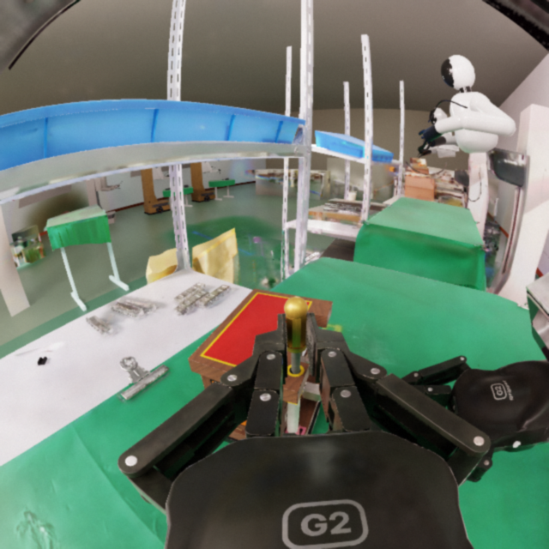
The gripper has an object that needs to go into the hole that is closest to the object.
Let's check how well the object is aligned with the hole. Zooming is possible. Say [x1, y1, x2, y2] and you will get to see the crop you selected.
[260, 320, 360, 420]
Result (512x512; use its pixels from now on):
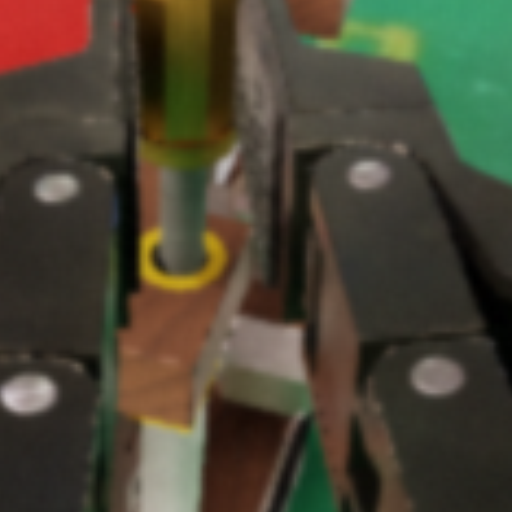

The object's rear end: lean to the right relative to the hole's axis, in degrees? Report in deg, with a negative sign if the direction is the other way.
-1

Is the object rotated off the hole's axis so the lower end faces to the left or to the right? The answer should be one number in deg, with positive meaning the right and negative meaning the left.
1

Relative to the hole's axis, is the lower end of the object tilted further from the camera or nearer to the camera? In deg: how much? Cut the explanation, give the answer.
Nearer, 1 degree

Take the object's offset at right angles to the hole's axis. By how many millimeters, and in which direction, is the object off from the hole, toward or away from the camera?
4.2 mm toward the camera

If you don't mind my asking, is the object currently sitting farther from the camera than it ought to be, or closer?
closer

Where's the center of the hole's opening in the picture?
(179, 256)

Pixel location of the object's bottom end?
(181, 268)

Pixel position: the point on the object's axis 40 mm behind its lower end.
(184, 32)

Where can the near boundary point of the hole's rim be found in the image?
(178, 274)

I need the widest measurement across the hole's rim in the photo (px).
52 px

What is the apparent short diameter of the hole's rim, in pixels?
36 px

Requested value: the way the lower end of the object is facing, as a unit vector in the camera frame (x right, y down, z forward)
[0.04, 0.91, 0.41]

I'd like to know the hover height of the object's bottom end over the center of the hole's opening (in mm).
1.9 mm

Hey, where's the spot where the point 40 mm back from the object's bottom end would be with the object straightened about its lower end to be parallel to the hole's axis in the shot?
(191, 34)

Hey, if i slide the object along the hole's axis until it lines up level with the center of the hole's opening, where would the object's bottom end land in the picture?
(181, 277)

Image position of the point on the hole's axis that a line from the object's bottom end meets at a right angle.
(179, 247)
